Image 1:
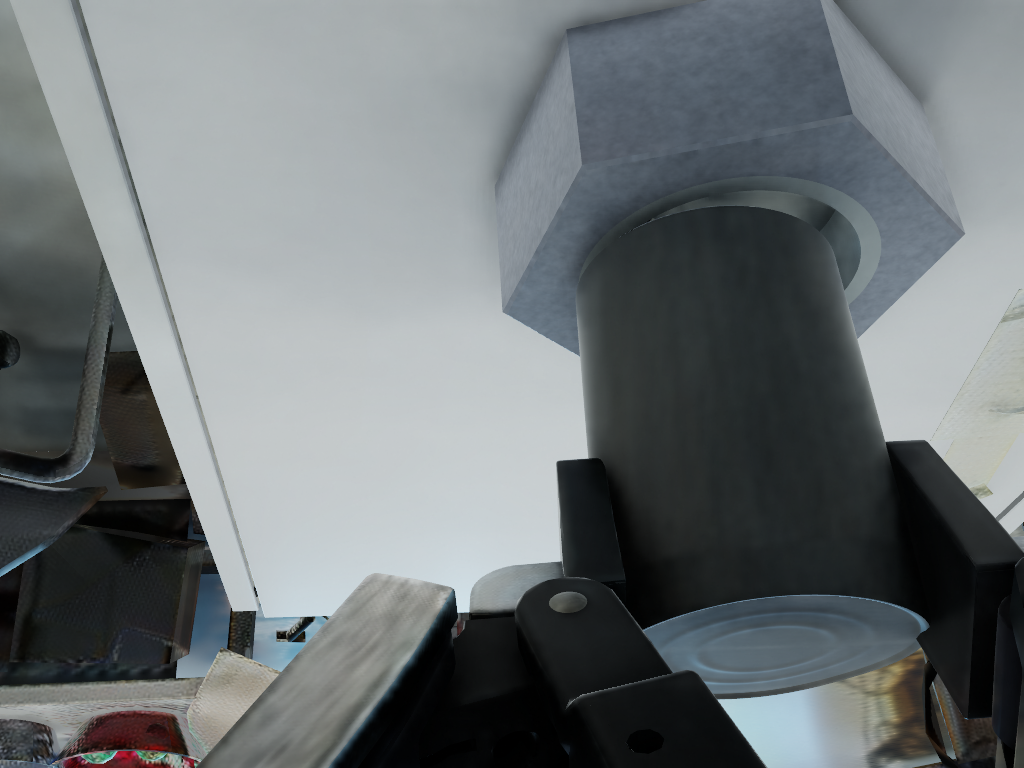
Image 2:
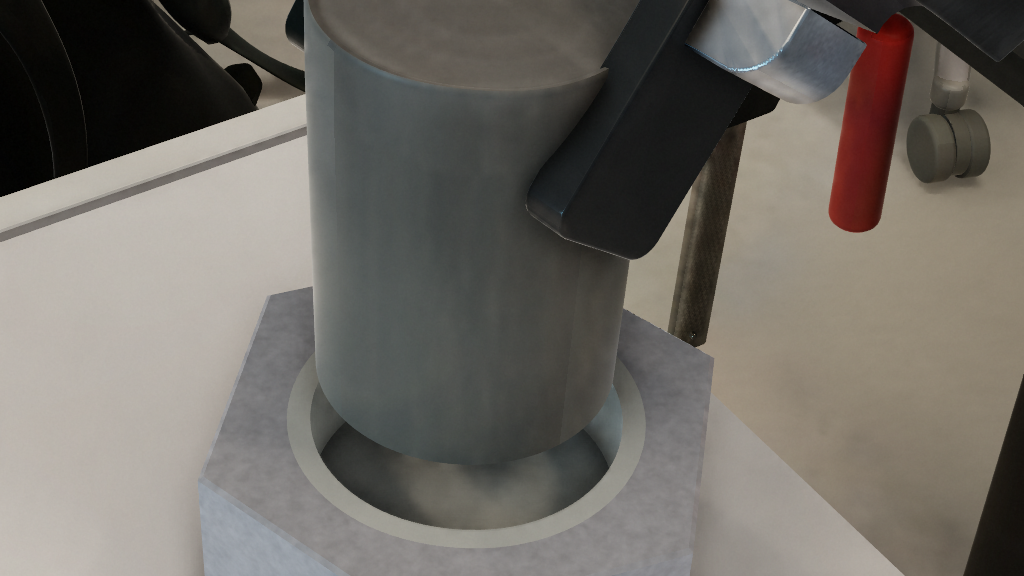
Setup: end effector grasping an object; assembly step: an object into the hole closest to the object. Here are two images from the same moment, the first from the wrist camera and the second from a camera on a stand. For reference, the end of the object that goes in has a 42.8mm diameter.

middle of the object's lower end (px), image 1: (703, 285)
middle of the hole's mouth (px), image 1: (727, 277)
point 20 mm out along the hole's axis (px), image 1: (746, 378)
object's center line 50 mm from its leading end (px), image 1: (752, 570)
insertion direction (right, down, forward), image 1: [-0.06, -0.86, 0.51]
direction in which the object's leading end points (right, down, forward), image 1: [-0.05, -0.85, 0.52]
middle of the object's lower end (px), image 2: (465, 363)
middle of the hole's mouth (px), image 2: (467, 413)
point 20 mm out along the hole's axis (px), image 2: (472, 307)
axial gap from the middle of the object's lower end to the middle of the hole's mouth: 4.0 mm
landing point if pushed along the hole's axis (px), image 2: (464, 383)
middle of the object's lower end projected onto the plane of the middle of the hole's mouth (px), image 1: (700, 266)

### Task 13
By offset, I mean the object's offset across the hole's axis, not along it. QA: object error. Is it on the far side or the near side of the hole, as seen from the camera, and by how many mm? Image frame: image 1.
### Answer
Near side, 4.7 mm

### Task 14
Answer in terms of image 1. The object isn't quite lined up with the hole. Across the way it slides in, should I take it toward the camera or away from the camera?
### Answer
away

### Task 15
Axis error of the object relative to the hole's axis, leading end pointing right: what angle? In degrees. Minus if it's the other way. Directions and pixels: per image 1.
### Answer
0

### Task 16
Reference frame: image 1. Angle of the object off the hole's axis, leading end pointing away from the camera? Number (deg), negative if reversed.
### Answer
0

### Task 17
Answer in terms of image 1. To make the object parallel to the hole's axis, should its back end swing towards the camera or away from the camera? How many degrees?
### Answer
0°

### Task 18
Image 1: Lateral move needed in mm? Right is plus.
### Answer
4.1 mm

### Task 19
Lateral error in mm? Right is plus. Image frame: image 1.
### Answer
-4.1 mm
